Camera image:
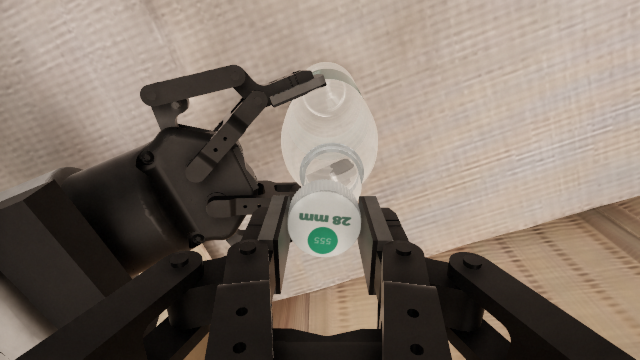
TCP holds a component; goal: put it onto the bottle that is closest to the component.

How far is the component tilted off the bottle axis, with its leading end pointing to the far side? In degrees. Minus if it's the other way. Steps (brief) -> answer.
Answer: If it were straight, the component would be seen about 31° from end-on
It's seen about 23° from end-on
Its rear end leans 31 - 23 = 8° to the near side, so its leading end points to the far side
=> +8

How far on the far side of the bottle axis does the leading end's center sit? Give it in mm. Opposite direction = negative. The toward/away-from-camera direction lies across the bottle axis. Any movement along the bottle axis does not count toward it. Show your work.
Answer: Leading end at [324, 212], bottle at [332, 188]
Gap along the axis ≈ 7.4 mm
Pushed straight on, it lands at [323, 203]
Its miss has a component of 14.6 px to the far side
Scale that way ≈ 1.93 px/mm
Offset = 14.6 / 1.93 = 7.6 mm
=> +7.6
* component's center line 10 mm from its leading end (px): [324, 221]
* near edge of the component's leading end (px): [322, 178]
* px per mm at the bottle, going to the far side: 2.0
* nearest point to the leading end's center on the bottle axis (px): [333, 196]
